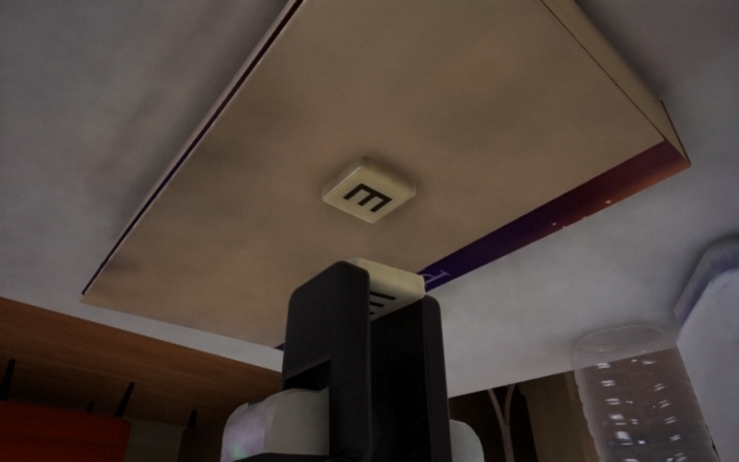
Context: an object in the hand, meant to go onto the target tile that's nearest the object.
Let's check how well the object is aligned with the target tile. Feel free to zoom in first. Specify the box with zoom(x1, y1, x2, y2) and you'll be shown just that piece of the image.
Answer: zoom(270, 120, 490, 340)
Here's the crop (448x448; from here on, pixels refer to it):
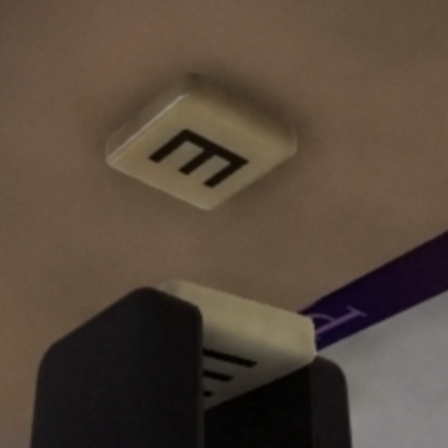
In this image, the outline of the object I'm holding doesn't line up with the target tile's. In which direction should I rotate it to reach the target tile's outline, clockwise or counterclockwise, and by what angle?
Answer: Clockwise, 10°.
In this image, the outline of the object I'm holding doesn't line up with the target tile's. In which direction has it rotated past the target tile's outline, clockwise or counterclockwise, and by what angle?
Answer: Counterclockwise, 10°.
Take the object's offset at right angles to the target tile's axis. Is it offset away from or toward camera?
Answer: Toward
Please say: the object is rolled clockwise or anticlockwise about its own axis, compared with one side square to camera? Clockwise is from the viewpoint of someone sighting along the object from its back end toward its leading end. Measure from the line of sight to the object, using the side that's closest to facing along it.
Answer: Clockwise
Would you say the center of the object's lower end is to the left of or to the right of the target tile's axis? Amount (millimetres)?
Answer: 0 mm
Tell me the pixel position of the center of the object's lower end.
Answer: (202, 333)
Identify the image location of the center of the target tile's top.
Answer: (200, 159)
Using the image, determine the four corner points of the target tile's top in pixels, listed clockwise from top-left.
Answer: (99, 165), (190, 91), (303, 152), (209, 216)
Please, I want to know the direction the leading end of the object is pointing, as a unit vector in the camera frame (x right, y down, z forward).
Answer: [0.00, -0.84, 0.55]
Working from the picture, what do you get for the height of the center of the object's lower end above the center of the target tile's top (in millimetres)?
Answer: 28 mm
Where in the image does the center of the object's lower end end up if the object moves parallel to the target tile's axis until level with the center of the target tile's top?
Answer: (199, 143)
